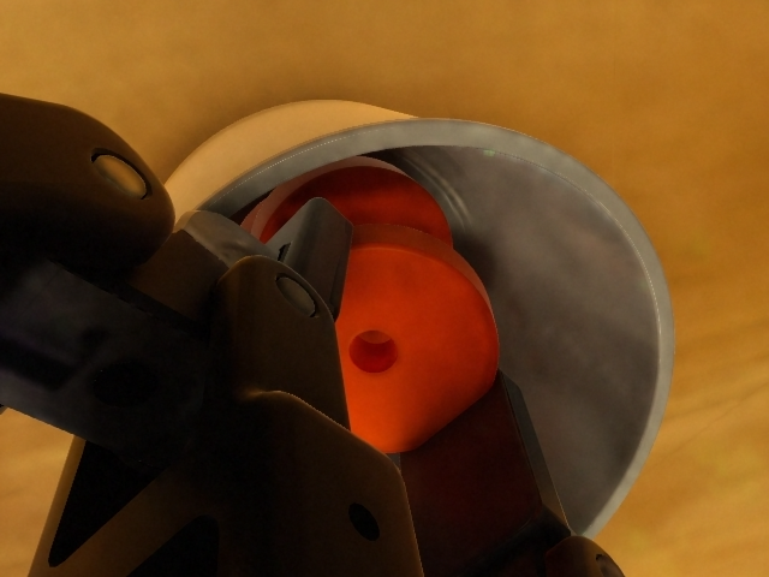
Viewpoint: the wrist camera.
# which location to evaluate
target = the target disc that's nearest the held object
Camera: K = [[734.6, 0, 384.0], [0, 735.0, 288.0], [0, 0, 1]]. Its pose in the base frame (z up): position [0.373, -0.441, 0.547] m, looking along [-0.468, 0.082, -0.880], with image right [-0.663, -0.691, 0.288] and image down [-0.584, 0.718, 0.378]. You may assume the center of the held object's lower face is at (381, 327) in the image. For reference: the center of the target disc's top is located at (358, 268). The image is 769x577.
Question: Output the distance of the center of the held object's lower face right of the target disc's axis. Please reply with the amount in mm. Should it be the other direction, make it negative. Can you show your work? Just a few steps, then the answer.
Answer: Leading end at (381, 327), target disc at (358, 268)
Gap along the axis ≈ 13.1 mm
Pushed straight on, it lands at (360, 296)
Its miss has a component of 2.0 px right
Scale that way ≈ 5.41 px/mm
Offset = 2.0 / 5.41 = 0.4 mm
Answer: 0.4
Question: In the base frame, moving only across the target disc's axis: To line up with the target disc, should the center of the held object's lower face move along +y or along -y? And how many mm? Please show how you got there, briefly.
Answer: Move right ≈ -0.4 mm, along [-0.69, -0.72, 0.00]
Move down in the image ≈ -5.6 mm, along [-0.72, 0.69, 0.00]
y: -0.4 × -0.72 + -5.6 × 0.69 = -3.6 mm
Answer: 3.6 mm -y
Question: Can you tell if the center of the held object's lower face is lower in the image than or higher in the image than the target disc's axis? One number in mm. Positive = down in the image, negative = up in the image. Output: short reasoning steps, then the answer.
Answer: Leading end at (381, 327), target disc at (358, 268)
Gap along the axis ≈ 13.1 mm
Pushed straight on, it lands at (360, 296)
Its miss has a component of 28.6 px down in the image
Scale that way ≈ 5.13 px/mm
Offset = 28.6 / 5.13 = 5.6 mm
Answer: 5.6
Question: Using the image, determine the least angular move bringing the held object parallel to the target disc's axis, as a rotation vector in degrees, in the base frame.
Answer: [13, -12, 0]
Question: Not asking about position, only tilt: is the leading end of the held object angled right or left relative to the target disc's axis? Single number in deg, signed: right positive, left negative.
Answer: 18
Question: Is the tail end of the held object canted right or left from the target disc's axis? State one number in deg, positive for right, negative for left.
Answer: -18
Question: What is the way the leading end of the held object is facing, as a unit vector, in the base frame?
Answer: [-0.20, -0.23, -0.95]
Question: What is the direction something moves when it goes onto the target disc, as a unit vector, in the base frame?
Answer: [0.00, 0.00, -1.00]
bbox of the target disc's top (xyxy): [254, 168, 453, 360]
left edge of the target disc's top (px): (254, 279)
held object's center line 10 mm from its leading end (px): (379, 357)
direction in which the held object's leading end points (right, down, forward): [0.02, -0.40, 0.91]
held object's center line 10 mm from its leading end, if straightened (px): (399, 355)
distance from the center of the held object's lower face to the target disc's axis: 5.6 mm
